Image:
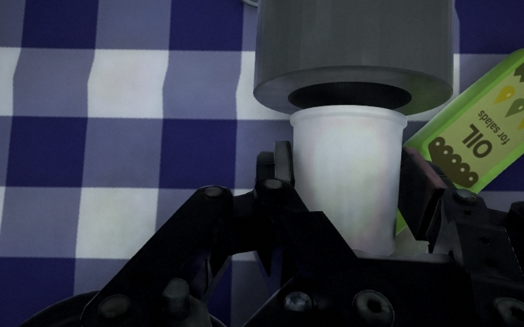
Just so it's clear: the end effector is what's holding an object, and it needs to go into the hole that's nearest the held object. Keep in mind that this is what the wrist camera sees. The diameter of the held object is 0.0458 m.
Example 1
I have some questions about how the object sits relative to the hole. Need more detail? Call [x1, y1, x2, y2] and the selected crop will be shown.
[180, 50, 450, 320]
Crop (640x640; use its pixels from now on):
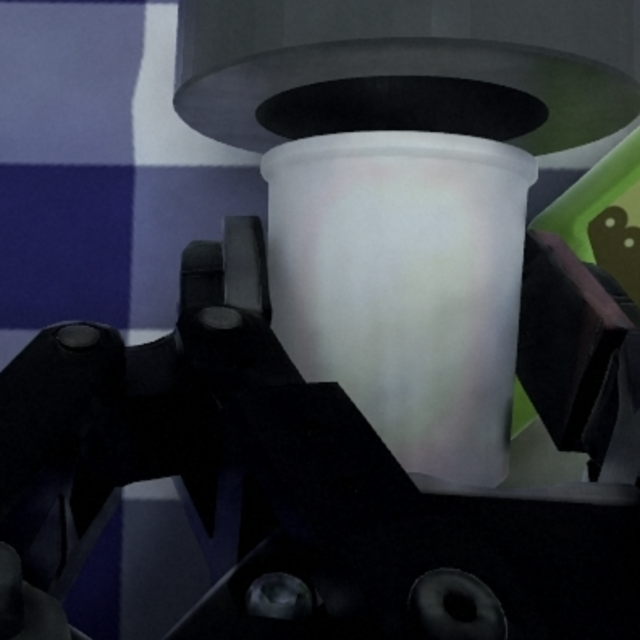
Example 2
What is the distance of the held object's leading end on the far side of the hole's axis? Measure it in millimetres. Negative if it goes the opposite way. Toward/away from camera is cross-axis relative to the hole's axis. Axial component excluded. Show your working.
Leading end at (395, 164), hole at (397, 119)
Gap along the axis ≈ 5.8 mm
Pushed straight in, it lands at (396, 131)
Its miss has a component of 12.2 px to the far side
Scale that way ≈ 1.55 px/mm
Offset = 12.2 / 1.55 = 7.9 mm
So: 7.9
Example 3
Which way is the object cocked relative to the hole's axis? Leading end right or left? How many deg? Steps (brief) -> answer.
Leading end at (395, 164)
30 mm back along its center line: (388, 340)
If it were straight, that would be at (389, 340)
The difference has a component of 1.1 px left
At about 6.11 px/mm, that's 1.1 / 6.11 = 0.2 mm
Its rear end leans asin(0.2 / 30) = 0° that way
So: 0°
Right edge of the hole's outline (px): (547, 119)
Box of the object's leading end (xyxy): [262, 129, 537, 191]
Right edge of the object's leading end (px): (536, 166)
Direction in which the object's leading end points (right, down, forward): [0.06, -0.99, 0.11]
